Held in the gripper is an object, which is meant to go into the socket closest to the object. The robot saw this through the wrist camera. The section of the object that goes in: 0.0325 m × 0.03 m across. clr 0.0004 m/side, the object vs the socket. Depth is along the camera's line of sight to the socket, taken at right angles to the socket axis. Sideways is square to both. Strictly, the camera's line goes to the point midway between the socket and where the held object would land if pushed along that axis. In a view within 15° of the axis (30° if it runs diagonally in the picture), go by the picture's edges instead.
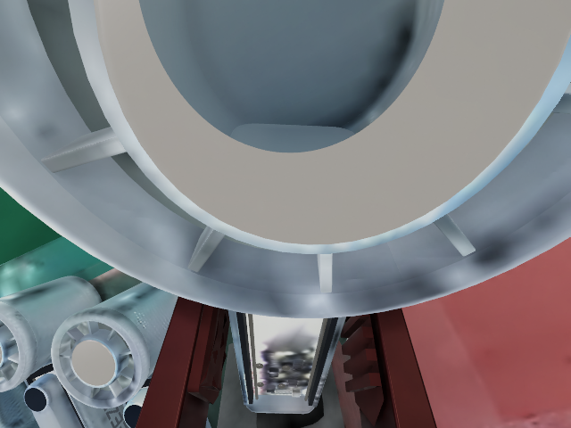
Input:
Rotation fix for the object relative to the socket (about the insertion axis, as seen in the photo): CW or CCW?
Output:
CCW

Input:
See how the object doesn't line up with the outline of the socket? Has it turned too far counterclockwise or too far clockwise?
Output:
clockwise

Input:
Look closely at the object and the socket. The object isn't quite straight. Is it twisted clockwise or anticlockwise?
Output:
clockwise

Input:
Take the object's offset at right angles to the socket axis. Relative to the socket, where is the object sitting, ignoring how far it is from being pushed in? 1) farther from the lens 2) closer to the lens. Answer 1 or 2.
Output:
1

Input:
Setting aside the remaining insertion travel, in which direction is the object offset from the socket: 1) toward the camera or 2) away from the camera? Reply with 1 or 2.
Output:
2

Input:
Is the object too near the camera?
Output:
No

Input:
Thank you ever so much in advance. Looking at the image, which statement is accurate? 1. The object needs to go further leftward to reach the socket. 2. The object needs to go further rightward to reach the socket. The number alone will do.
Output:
1

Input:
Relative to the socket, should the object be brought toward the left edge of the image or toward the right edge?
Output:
It should be brought toward the left edge.

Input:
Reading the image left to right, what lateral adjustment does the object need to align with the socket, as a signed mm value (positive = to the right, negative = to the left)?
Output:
-2 mm

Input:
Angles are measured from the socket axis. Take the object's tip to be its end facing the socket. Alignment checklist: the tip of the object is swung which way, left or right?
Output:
left

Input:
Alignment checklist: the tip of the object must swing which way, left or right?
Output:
right

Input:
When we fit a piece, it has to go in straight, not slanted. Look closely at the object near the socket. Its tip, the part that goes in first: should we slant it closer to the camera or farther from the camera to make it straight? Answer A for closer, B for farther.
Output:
A

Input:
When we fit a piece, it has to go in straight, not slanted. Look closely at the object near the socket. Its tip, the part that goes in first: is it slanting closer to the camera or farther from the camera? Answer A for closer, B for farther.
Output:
B
